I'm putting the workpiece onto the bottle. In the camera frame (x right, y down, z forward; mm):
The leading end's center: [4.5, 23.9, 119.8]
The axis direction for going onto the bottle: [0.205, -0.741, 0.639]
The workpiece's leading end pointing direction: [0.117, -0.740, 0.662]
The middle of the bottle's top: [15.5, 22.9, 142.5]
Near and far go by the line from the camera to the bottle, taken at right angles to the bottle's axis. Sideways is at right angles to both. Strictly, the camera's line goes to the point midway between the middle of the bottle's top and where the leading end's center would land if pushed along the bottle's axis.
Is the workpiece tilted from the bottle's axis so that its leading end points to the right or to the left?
left

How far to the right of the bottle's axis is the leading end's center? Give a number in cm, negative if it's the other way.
-0.81

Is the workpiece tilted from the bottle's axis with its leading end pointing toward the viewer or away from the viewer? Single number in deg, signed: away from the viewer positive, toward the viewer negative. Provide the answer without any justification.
1

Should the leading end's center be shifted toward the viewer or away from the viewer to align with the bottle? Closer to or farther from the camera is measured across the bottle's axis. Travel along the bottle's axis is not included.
away
